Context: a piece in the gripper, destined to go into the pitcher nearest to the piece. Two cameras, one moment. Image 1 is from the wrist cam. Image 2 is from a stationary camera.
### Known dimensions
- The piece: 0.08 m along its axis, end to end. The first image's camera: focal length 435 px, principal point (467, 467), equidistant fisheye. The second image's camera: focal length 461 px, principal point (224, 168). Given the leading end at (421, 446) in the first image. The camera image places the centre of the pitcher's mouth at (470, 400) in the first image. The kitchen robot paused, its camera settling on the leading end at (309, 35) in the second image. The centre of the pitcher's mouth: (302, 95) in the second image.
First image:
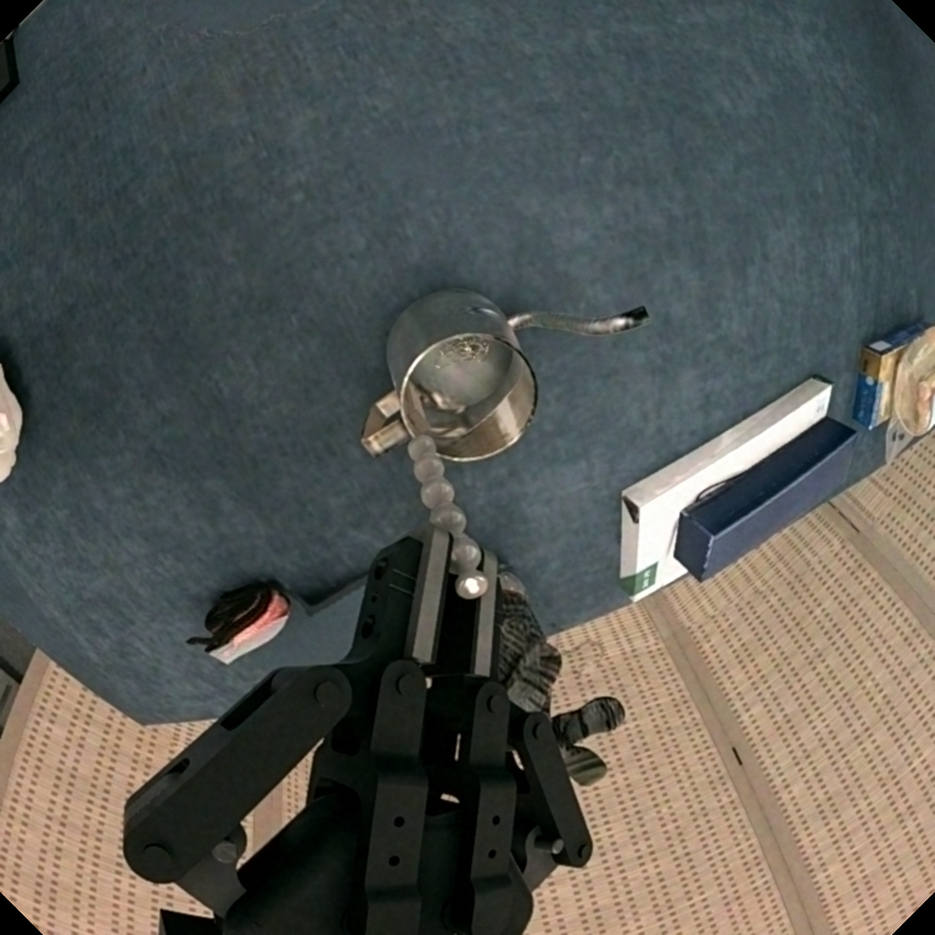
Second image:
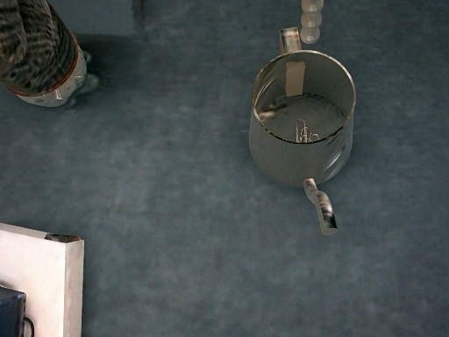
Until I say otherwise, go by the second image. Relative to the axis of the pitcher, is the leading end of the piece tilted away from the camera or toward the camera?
away
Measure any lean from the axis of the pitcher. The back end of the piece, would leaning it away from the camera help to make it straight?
Yes
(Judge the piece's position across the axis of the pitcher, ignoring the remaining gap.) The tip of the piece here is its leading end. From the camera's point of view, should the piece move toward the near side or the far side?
Toward the near side.
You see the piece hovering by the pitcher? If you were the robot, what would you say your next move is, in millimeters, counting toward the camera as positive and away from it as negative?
+24.9 mm
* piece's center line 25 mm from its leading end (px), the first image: (432, 478)
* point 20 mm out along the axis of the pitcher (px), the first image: (478, 420)
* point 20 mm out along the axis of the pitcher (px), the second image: (303, 80)
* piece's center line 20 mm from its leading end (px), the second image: (311, 18)
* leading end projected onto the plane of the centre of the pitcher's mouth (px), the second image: (307, 59)
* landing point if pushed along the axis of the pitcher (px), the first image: (417, 417)
